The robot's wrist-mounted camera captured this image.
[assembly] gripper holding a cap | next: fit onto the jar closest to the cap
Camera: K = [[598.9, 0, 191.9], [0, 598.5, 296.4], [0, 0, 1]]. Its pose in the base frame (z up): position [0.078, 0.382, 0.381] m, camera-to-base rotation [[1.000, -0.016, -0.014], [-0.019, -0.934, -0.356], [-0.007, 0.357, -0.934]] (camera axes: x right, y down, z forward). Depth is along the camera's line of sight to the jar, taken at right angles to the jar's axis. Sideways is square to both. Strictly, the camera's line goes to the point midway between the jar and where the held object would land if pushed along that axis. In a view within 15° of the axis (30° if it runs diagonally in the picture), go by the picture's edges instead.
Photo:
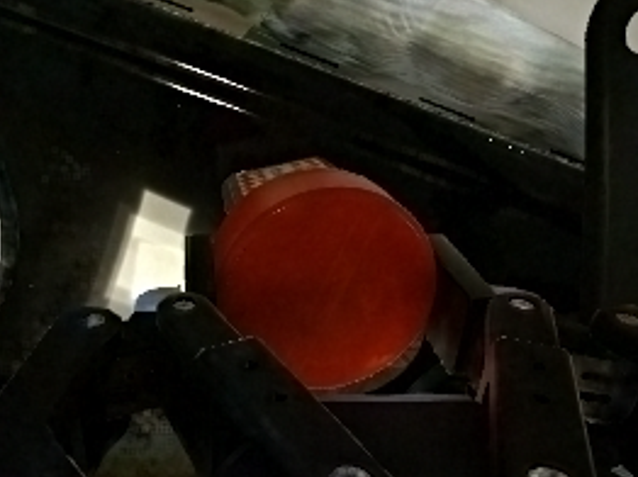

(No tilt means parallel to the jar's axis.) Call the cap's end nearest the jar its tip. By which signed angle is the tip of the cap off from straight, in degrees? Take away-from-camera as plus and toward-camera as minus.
-5°
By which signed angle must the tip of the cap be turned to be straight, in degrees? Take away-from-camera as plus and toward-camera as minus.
+5°
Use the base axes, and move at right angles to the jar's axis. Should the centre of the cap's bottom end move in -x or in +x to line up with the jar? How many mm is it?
+x, 13 mm
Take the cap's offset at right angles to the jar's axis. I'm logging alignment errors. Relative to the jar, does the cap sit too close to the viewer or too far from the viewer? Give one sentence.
It sits too close to the viewer.
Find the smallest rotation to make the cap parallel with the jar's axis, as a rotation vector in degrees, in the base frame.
[-4, -3, 0]
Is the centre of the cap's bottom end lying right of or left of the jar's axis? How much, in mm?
0 mm
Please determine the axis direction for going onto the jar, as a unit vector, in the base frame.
[0.00, 0.00, -1.00]
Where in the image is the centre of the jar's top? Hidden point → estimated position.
(344, 326)
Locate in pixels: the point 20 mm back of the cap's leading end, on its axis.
(326, 295)
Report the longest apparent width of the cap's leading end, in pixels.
206 px
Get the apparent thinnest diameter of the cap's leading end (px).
180 px
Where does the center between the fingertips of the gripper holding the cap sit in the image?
(308, 261)
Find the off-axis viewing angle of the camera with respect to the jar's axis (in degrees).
27°
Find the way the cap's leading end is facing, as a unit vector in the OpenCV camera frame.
[-0.04, -0.42, 0.91]
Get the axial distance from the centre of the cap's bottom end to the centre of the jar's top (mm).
8 mm
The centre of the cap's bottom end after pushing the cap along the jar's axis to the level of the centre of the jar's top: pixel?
(304, 257)
